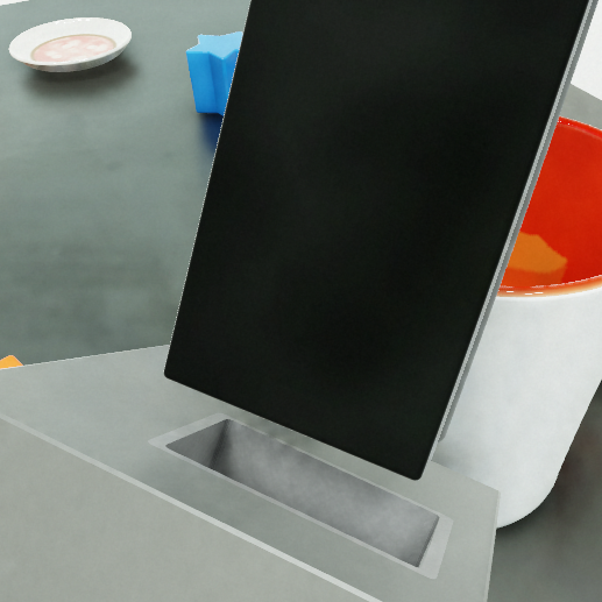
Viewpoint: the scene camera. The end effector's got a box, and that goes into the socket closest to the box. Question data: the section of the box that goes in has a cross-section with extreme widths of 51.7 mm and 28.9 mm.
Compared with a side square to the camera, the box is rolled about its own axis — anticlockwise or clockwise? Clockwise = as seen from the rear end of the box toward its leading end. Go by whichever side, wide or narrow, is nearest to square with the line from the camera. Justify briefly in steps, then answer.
Across its leading end, its midline runs from [196, 367] to [432, 460]
Square to the camera, that would run from [183, 374] to [434, 449]
So it's rolled about 15° clockwise
Answer: Clockwise
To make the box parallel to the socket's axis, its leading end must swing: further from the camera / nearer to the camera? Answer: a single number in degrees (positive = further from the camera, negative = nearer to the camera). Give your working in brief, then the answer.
If it were straight, the box would be seen about 75° from end-on
It's seen about 71° from end-on
Its rear end leans 75 - 71 = 4° nearer to the camera, so its leading end points further from the camera
Answer: -4
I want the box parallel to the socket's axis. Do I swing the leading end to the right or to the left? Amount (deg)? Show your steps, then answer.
Leading end at [309, 411]
50 mm back along its center line: [386, 157]
If it were straight, that would be at [403, 164]
The difference has a component of 17.7 px to the left
At about 5.54 px/mm, that's 17.7 / 5.54 = 3.2 mm
Its rear end leans asin(3.2 / 50) = 4° that way, so its leading end points to the right
Answer: 4 degrees left
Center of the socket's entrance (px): [311, 483]
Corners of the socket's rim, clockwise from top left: [162, 445], [228, 418], [441, 516], [420, 569]
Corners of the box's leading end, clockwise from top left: [158, 379], [228, 356], [445, 440], [418, 485]
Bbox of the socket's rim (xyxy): [162, 418, 441, 569]
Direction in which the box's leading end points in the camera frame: [-0.29, 0.92, 0.26]
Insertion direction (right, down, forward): [-0.35, 0.92, 0.20]
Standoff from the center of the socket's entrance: 13.9 mm
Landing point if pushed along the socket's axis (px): [286, 474]
